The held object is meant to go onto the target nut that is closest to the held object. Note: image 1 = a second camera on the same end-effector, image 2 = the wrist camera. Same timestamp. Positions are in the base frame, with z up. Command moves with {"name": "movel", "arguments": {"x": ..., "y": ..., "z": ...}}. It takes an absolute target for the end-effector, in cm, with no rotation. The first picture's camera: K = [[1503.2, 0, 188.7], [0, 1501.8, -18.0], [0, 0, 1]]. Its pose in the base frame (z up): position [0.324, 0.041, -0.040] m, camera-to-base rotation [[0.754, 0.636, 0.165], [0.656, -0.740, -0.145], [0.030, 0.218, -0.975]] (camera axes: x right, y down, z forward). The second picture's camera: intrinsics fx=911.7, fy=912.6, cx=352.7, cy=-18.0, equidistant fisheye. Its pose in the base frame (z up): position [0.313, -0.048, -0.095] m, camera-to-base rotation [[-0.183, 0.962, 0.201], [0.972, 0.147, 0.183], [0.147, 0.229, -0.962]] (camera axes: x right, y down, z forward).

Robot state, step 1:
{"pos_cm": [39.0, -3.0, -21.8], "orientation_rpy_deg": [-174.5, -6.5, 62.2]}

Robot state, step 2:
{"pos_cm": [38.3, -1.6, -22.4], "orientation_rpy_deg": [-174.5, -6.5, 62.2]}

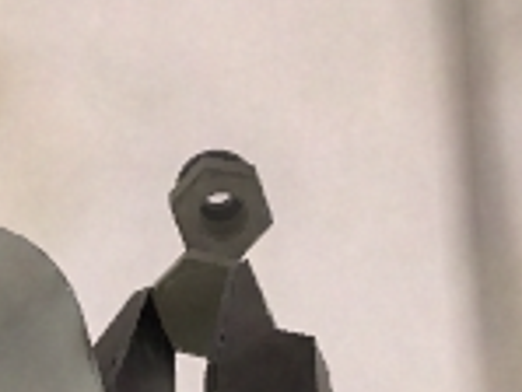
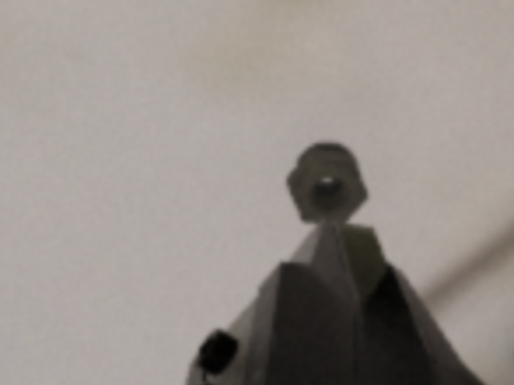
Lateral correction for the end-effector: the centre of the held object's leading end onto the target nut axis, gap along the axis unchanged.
{"name": "movel", "arguments": {"x": 38.6, "y": -1.4, "z": -22.4}}

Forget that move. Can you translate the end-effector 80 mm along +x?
{"name": "movel", "arguments": {"x": 46.3, "y": -1.6, "z": -22.4}}
